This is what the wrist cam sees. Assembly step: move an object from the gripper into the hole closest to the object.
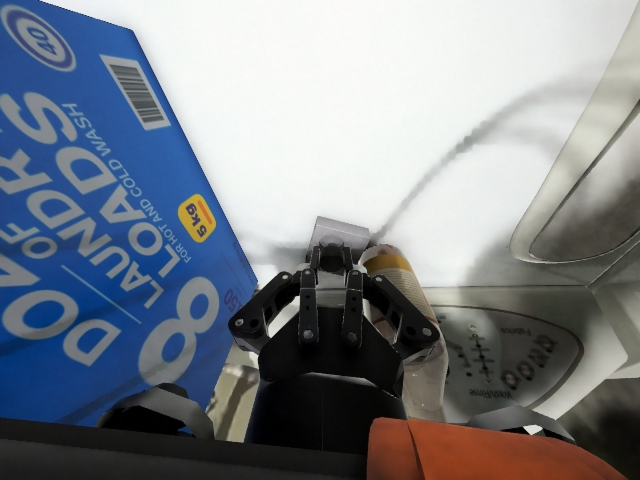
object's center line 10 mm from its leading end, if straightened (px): (331, 261)
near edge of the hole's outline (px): (331, 234)
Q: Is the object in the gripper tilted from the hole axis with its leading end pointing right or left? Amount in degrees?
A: 0.4 degrees left
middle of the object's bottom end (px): (331, 254)
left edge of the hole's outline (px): (318, 244)
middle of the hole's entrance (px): (331, 244)
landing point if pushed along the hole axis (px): (331, 245)
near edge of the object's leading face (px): (331, 245)
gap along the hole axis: 16.2 mm
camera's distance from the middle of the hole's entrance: 22.5 cm
